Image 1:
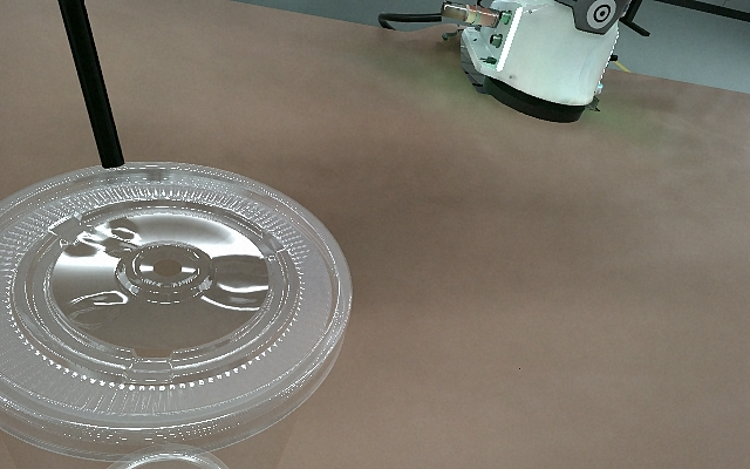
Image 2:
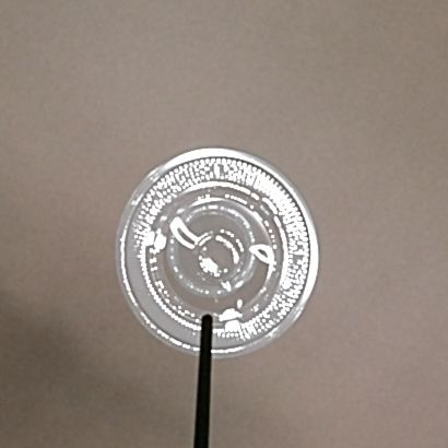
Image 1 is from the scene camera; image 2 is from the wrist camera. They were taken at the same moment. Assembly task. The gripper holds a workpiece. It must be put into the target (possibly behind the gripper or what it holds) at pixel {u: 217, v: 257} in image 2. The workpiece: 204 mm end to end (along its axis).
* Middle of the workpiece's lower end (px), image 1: [113, 165]
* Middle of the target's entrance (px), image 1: [167, 262]
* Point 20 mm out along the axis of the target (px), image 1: [169, 200]
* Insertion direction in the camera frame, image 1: [-0.23, 0.78, 0.59]
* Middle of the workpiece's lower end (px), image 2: [207, 319]
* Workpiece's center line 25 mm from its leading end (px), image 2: [205, 346]
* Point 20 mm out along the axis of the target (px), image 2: [218, 259]
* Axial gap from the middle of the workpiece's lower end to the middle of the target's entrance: 13 mm
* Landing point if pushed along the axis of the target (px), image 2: [206, 315]
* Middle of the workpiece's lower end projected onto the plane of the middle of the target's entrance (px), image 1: [115, 204]
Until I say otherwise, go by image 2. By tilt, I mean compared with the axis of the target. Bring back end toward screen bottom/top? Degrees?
Toward screen top, 22°
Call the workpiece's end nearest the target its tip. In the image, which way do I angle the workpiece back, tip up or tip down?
Tip down
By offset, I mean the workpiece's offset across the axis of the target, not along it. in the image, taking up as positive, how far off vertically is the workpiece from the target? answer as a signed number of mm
-28 mm
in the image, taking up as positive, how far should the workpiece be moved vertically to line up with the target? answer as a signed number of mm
+28 mm
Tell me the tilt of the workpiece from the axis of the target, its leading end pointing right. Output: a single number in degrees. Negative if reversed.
2
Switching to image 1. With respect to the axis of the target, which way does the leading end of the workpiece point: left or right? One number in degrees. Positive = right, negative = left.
12
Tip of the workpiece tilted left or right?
Right
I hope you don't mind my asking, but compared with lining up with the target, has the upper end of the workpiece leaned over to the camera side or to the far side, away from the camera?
Far side
